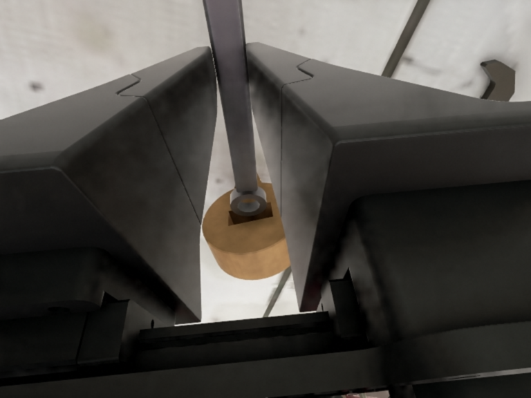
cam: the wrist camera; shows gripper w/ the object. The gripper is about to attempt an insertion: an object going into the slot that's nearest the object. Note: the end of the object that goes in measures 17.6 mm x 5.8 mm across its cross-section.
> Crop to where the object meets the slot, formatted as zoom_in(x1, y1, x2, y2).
zoom_in(140, 70, 320, 250)
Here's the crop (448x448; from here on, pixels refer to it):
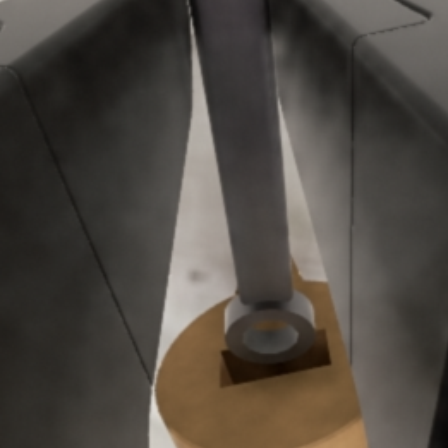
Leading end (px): (273, 351)
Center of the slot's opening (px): (273, 357)
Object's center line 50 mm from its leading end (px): (245, 163)
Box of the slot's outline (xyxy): [220, 328, 331, 388]
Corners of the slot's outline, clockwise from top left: (220, 350), (325, 328), (331, 364), (220, 388)
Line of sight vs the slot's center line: 48°
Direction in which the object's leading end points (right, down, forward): [0.04, 0.61, 0.79]
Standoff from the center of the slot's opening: 2 mm
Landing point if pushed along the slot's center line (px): (275, 357)

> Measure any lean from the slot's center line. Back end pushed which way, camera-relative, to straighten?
Away from the camera.

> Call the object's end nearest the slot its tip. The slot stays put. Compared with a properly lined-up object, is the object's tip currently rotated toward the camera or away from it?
The tip is rotated 13° away from the camera.

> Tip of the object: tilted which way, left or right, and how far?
5° to the left

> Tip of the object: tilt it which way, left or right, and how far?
5° to the right

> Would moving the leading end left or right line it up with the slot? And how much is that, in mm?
0 mm
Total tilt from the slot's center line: 15°
